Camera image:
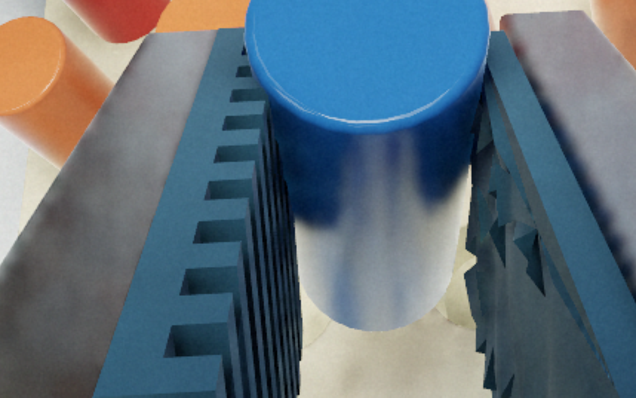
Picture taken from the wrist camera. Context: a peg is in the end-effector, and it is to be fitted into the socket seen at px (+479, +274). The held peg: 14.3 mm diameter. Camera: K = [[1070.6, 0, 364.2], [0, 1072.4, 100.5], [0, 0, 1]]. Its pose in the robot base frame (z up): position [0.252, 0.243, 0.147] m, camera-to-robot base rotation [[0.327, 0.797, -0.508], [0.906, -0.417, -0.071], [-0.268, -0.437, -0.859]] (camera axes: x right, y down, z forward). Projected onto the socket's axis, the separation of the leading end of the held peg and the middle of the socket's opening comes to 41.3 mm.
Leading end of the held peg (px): [375, 256]
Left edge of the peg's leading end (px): [296, 256]
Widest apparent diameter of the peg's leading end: 158 px
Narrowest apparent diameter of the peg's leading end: 150 px
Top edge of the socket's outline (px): [477, 222]
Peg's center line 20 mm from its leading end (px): [372, 164]
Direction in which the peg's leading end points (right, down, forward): [0.02, 0.47, 0.88]
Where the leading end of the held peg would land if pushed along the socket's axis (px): [461, 360]
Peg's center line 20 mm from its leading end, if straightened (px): [306, 172]
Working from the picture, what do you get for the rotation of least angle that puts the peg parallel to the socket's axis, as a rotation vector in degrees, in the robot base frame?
[14, -4, 0]
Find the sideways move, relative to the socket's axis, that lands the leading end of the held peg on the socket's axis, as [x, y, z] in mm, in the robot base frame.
[-9.2, 6.3, 0.0]
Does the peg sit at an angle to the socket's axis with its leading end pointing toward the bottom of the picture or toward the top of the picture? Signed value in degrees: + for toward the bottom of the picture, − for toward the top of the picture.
1
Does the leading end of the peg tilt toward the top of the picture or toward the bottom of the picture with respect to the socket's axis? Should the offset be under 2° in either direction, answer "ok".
ok
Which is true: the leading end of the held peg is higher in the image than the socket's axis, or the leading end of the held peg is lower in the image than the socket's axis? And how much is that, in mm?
11 mm lower
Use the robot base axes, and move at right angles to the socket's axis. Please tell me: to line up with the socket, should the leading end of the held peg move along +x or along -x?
-x
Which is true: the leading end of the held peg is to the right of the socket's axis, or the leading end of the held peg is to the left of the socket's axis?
Left
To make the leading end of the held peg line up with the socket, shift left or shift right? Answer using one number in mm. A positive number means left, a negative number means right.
-3
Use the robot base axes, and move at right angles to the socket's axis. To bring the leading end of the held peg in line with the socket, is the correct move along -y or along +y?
+y
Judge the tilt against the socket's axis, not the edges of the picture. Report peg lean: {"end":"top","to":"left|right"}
{"end":"top","to":"right"}
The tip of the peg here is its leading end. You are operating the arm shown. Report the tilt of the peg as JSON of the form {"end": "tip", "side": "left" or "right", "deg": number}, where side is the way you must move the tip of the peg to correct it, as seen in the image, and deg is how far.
{"end": "tip", "side": "right", "deg": 14}
